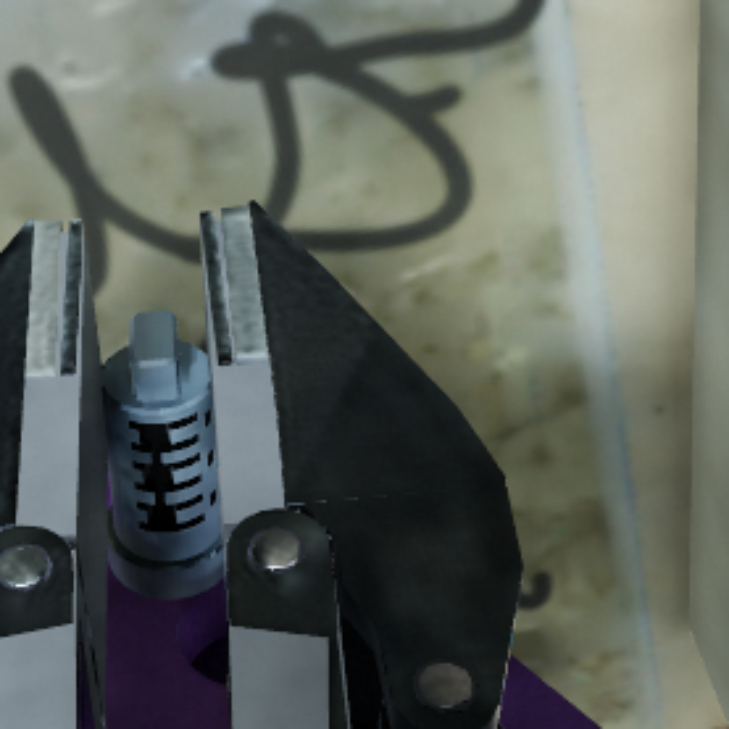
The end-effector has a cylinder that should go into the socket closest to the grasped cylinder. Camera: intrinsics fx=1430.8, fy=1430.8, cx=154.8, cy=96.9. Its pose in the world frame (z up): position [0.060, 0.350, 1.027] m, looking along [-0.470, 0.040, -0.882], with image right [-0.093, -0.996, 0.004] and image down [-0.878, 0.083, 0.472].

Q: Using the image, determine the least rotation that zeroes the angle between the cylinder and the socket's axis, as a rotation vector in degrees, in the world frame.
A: [0, 0, 1]
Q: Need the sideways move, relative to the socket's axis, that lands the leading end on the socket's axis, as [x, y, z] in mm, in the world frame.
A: [0.0, -7.7, -5.1]
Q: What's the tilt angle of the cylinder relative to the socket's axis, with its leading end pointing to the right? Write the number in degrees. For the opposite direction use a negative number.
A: -1
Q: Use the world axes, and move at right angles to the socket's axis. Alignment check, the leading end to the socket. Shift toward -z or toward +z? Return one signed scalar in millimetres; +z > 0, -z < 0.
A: -5.1
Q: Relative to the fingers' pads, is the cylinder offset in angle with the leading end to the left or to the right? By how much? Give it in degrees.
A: 0°
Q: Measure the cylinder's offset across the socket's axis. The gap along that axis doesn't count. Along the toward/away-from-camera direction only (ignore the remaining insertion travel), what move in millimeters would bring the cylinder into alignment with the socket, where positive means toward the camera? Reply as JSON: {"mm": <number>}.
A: {"mm": -4.8}
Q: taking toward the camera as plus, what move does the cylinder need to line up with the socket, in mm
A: -4.8 mm
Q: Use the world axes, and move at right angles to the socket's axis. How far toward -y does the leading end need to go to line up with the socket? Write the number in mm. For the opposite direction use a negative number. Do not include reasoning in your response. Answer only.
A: 7.7
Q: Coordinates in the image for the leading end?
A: x=171, y=551
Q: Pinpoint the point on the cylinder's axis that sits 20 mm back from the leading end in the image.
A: x=160, y=416
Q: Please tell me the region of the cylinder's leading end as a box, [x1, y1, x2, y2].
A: [108, 504, 235, 601]
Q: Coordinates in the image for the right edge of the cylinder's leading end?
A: x=235, y=546
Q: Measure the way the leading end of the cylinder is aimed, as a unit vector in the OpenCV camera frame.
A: [0.07, 0.88, 0.48]
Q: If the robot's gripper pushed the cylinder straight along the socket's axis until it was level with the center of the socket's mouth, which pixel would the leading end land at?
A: x=185, y=666
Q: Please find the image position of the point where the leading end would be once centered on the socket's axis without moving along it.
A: x=237, y=513
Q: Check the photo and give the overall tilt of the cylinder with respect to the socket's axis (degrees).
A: 2
